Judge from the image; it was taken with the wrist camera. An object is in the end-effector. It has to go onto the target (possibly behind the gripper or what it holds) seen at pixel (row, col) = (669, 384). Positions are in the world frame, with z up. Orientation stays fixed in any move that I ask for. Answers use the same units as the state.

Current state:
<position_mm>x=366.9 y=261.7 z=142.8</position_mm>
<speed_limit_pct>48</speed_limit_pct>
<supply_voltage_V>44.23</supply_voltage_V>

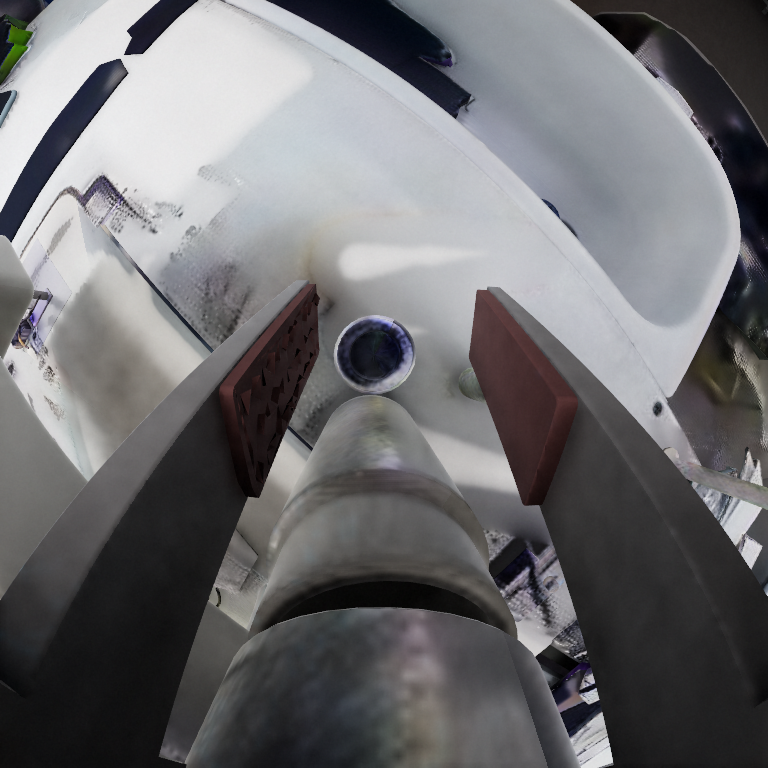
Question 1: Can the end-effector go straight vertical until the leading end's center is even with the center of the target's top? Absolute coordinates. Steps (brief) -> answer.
Now at x=366.9 y=261.7 z=142.8
Move by x=0.0 y=0.0 z=-4.1
x: 366.9 + 0.0 = 366.9
y: 261.7 + 0.0 = 261.7
z: 142.8 - 4.1 = 138.7
Final answer: x=366.9 y=261.7 z=138.7
